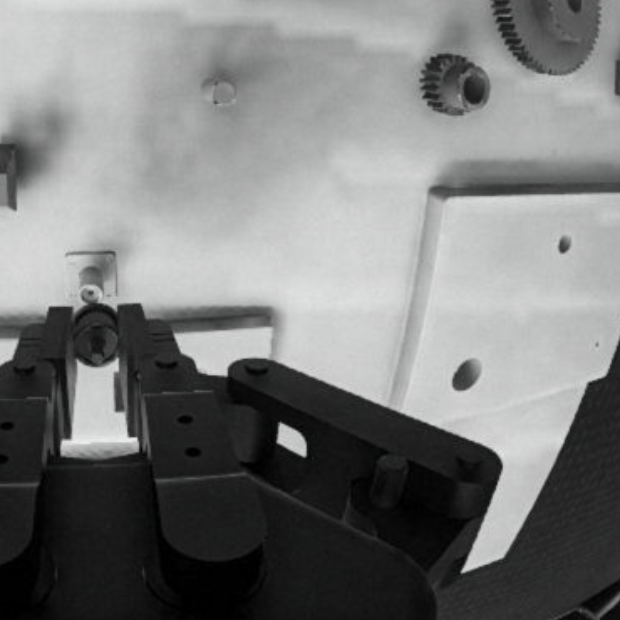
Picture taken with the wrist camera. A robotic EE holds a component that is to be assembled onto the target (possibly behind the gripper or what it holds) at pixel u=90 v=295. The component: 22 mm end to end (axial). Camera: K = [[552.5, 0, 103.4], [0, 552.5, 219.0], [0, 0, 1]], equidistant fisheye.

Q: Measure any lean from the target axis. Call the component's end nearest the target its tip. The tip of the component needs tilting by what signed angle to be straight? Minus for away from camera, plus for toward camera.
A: +4°
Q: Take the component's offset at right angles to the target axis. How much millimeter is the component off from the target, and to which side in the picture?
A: 1.6 mm to the right
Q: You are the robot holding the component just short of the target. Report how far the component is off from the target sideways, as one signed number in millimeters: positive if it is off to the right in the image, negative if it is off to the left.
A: +1.6 mm
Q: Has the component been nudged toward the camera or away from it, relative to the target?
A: Away from it
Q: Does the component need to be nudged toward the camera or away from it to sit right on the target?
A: Toward it
